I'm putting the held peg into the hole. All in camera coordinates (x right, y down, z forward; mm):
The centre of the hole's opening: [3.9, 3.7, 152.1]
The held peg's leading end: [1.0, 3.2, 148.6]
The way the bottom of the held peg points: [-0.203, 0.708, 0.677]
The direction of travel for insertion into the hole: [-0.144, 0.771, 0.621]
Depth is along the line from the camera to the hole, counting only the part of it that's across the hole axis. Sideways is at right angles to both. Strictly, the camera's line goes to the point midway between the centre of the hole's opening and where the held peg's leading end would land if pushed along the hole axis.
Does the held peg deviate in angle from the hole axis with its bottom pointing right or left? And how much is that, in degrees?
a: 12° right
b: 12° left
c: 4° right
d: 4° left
d
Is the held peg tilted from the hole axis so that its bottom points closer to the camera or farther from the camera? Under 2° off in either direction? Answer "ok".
farther
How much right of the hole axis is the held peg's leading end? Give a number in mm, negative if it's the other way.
-2.9
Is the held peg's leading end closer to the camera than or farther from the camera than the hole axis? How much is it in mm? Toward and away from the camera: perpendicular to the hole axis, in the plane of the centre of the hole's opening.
closer, 2.8 mm
